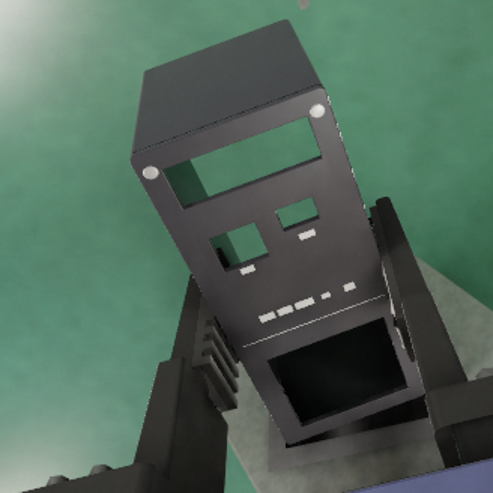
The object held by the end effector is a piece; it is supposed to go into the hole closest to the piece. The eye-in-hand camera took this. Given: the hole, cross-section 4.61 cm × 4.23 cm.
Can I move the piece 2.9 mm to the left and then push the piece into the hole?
Not yet. That move goes the wrong way. Roll the piece 8° clockwise, as seen from its tail end. Move the piece 2.9 mm to the right. Then guide it straight in.

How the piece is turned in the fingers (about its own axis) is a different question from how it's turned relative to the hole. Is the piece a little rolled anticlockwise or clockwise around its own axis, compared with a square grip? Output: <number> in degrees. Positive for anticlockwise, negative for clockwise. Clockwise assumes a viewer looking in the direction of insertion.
7

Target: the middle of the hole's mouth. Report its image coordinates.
(350, 360)

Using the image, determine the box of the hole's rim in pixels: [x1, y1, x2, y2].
[283, 286, 437, 448]

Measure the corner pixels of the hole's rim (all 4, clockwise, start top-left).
(283, 317), (405, 286), (437, 415), (285, 448)

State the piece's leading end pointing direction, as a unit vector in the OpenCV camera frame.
[0.30, 0.82, 0.49]

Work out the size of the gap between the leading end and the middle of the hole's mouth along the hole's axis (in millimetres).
4.5
